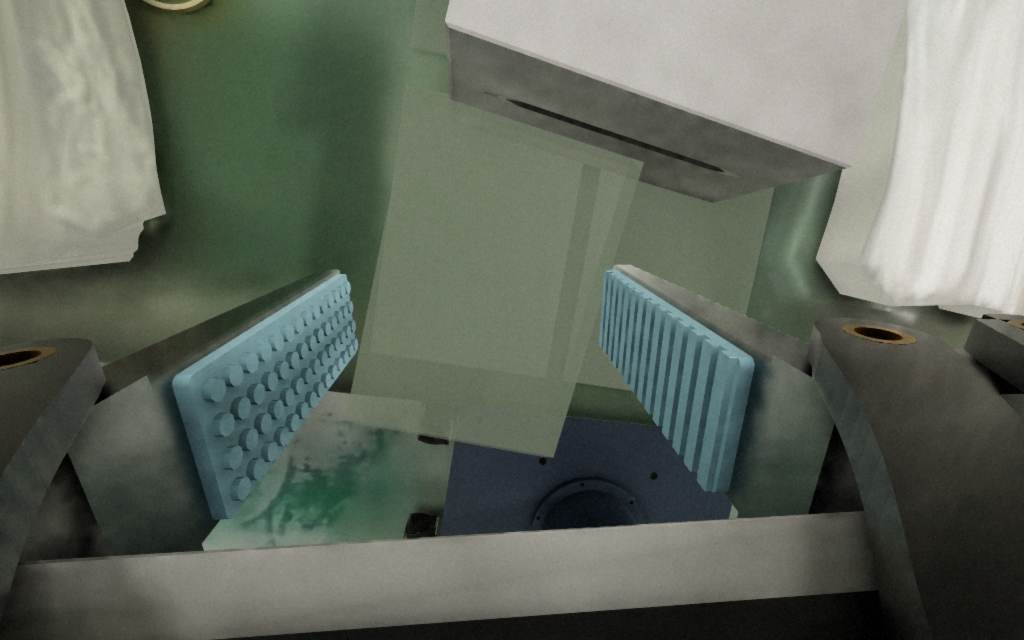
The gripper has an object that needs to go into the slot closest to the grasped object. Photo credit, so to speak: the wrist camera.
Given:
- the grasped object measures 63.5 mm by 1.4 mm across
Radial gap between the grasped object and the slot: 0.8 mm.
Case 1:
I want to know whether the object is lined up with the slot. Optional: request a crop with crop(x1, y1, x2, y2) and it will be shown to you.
crop(210, 0, 810, 600)
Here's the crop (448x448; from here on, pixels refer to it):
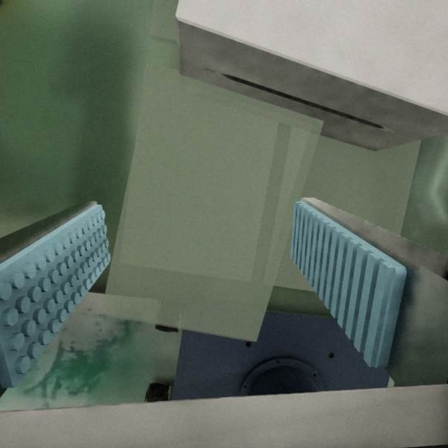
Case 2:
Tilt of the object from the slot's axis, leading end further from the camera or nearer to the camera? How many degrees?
nearer, 5 deg
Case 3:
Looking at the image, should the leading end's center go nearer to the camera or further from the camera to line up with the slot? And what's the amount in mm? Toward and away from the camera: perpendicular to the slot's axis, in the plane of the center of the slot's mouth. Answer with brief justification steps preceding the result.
Leading end at [242, 94], slot at [306, 102]
Gap along the axis ≈ 4.7 mm
Pushed straight in, it lands at [245, 81]
Its miss has a component of 6.5 px nearer to the camera
Scale that way ≈ 1.18 px/mm
Offset = 6.5 / 1.18 = 5.5 mm
=> further, 5.5 mm
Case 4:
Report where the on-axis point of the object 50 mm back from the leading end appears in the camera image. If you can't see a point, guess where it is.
[207, 231]
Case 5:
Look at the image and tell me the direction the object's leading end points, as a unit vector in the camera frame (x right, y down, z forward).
[0.26, -0.95, -0.17]
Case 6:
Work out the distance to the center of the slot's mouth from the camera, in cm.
12.4 cm
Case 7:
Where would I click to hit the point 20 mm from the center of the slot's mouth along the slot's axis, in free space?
[291, 157]
